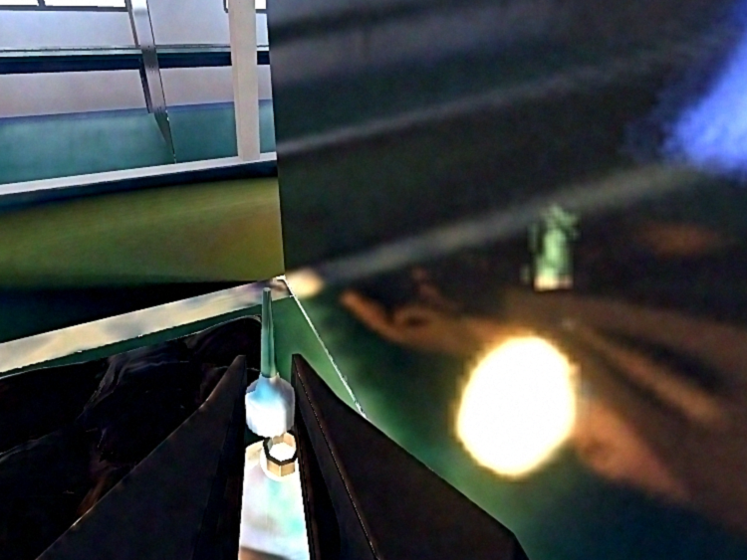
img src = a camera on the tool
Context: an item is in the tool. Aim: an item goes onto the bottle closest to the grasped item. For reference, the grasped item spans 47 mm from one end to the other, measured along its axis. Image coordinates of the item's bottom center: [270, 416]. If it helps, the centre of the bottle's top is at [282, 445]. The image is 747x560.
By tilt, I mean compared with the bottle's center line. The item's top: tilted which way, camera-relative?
Away from the camera.
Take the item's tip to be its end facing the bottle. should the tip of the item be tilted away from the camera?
yes
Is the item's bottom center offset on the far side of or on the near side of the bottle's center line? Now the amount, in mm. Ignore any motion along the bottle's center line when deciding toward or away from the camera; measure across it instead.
Far side, 7.3 mm
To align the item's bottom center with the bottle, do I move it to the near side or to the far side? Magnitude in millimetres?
Near side, 7.3 mm
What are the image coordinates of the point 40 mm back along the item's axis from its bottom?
[267, 310]
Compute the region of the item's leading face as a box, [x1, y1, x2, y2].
[245, 397, 295, 438]
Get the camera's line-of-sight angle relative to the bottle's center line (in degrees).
26°
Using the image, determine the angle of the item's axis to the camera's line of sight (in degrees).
42°
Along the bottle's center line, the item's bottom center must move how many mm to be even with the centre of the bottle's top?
4.0 mm
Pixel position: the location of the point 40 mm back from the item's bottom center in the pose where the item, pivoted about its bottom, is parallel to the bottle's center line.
[268, 331]
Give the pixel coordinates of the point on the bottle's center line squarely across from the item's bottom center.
[282, 438]
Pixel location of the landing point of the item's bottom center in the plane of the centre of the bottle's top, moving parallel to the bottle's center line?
[270, 423]
